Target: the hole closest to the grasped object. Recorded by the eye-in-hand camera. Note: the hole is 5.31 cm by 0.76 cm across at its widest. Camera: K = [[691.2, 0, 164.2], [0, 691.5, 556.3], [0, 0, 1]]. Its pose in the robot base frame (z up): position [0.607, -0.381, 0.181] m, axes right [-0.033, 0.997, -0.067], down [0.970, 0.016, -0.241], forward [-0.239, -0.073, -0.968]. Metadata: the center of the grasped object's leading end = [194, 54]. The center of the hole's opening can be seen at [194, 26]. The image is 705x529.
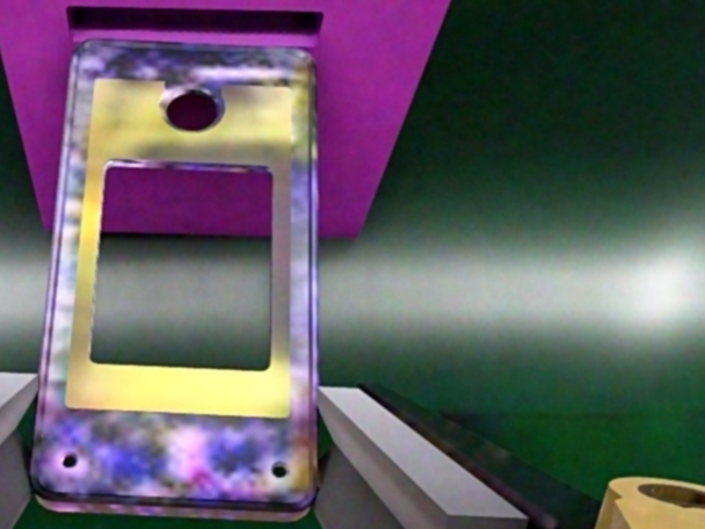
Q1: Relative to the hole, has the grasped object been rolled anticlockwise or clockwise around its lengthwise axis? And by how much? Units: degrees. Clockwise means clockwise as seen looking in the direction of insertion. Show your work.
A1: Across its leading end, its midline runs from [81, 49] to [307, 60]
Matched to the hole, that would run from [81, 51] to [307, 58]
So it's rolled about 1° clockwise
=> clockwise, 1°

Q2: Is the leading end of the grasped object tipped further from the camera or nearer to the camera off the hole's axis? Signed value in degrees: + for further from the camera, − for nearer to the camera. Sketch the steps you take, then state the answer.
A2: If it were straight, the grasped object would be seen about 40° from end-on
It's seen about 40° from end-on
Its back end leans 40 - 40 = 0°
=> 0

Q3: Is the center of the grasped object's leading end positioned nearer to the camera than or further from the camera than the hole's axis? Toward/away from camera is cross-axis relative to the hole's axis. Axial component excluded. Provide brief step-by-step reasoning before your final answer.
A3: Leading end at [194, 54], hole at [194, 26]
Gap along the axis ≈ 1.8 mm
Pushed straight in, it lands at [194, 48]
Its miss has a component of 21.2 px further from the camera
Scale that way ≈ 4.54 px/mm
Offset = 21.2 / 4.54 = 4.7 mm
=> further

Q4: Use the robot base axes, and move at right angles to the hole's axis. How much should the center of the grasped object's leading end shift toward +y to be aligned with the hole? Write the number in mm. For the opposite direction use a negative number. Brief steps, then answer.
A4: Move to the right ≈ -0.3 mm, along [0.00, 1.00, -0.05]
Move further from the camera ≈ -4.7 mm, along [0.00, -0.05, -1.00]
y: -0.3 × 1.0 + -4.7 × -0.05 = -0.1 mm
=> -0.1

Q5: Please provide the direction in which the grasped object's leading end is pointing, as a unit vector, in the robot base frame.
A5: [-1.00, 0.01, -0.01]

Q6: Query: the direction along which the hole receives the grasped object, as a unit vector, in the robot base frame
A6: [-1.00, 0.00, 0.00]

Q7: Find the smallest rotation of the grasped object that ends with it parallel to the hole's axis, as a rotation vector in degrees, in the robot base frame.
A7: [0, 0, 1]

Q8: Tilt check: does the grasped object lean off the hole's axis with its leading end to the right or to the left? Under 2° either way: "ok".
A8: ok

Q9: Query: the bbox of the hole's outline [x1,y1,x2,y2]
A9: [65, 5, 324, 47]

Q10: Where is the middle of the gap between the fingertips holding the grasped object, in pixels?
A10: [175, 430]

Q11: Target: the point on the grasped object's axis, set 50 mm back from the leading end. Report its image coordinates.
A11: [185, 254]

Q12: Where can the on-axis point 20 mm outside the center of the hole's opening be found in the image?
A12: [191, 104]

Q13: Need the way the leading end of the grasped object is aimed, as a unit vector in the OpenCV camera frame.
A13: [0.05, -0.97, 0.25]

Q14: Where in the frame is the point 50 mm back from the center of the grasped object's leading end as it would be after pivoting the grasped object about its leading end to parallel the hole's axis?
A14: [188, 255]
